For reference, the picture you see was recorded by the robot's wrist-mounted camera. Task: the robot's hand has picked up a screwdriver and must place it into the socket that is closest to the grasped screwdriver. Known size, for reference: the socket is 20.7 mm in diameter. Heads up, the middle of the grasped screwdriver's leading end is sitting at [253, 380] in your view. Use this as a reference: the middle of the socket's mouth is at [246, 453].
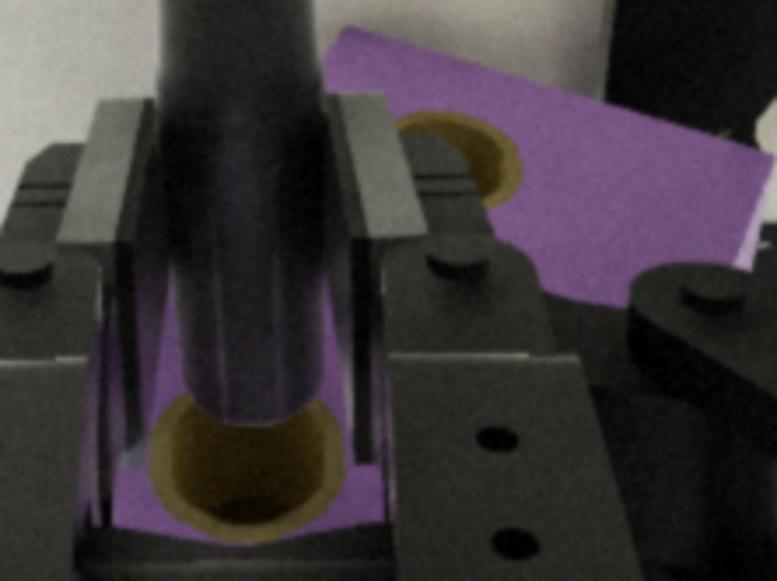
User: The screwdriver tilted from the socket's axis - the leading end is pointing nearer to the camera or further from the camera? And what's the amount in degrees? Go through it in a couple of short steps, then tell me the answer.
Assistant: Leading end at [253, 380]
50 mm back along its center line: [237, 53]
If it were straight, that would be at [240, 54]
The difference has a component of 1.7 px further from the camera
At about 5.86 px/mm, that's 1.7 / 5.86 = 0.3 mm
Its back end leans asin(0.3 / 50) = 0° that way
Answer: 0 degrees

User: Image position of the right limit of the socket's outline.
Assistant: [328, 450]

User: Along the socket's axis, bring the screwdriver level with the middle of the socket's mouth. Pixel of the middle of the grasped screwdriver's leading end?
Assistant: [256, 452]
